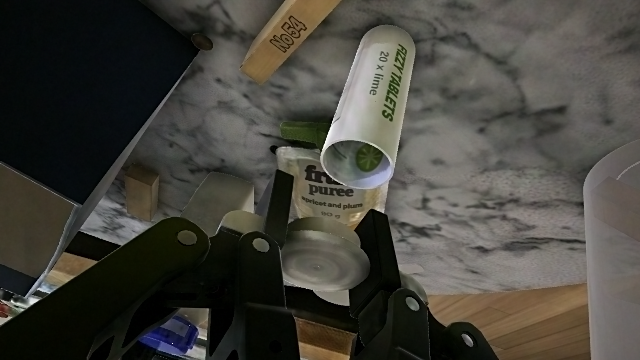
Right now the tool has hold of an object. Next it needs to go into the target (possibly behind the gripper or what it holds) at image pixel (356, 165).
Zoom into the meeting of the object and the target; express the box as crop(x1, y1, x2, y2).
crop(280, 130, 470, 320)
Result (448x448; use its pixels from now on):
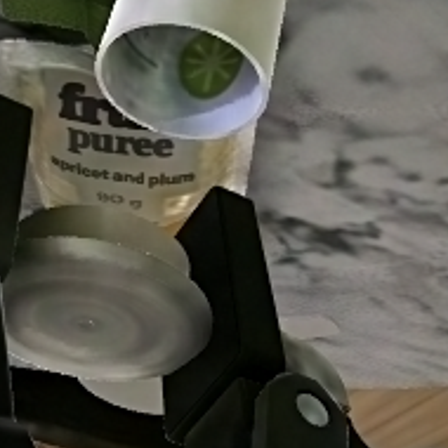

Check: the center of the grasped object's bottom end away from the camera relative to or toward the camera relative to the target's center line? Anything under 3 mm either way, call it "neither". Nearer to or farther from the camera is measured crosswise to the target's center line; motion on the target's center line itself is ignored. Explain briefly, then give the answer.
Leading end at [97, 260], target at [180, 83]
Gap along the axis ≈ 35.5 mm
Pushed straight in, it lands at [148, 84]
Its miss has a component of 9.3 px away from the camera
Scale that way ≈ 3.8 px/mm
Offset = 9.3 / 3.8 = 2.4 mm
So: neither

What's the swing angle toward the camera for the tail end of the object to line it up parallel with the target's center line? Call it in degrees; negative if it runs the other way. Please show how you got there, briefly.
Leading end at [97, 260]
10 mm back along its center line: [87, 319]
If it were straight, that would be at [80, 319]
The difference has a component of 1.9 px toward the camera
At about 3.07 px/mm, that's 1.9 / 3.07 = 0.6 mm
Its tail end leans asin(0.6 / 10) = 3° that way, so its leading end points away from the camera
So: -3
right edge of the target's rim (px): [260, 105]
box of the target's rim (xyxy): [99, 23, 262, 135]
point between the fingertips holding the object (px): [98, 186]
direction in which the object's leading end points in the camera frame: [0.15, -0.74, 0.65]
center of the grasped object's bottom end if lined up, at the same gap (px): [133, 261]
